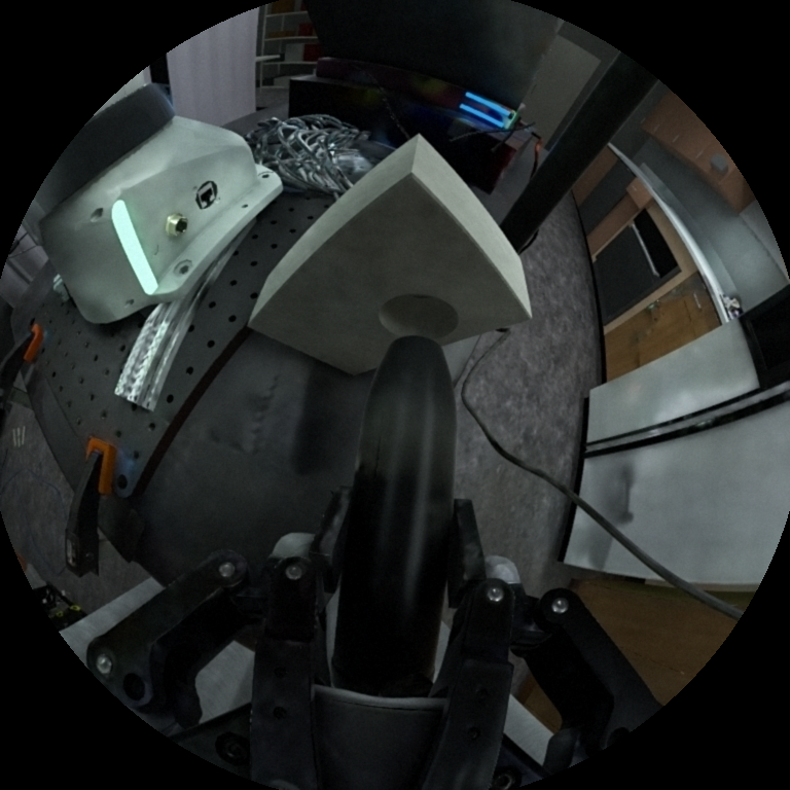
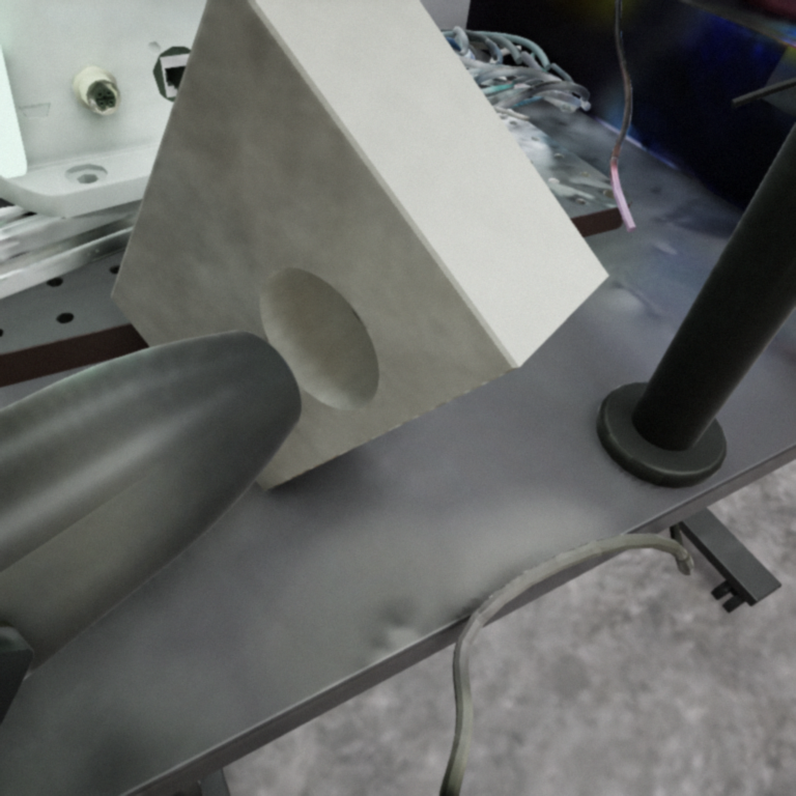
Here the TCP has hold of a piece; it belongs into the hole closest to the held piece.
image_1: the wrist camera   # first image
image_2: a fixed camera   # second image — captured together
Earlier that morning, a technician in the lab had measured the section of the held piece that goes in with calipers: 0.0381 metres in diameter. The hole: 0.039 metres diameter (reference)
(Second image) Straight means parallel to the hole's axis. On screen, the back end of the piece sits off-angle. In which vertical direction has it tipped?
Up
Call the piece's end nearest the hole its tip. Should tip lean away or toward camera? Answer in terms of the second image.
toward
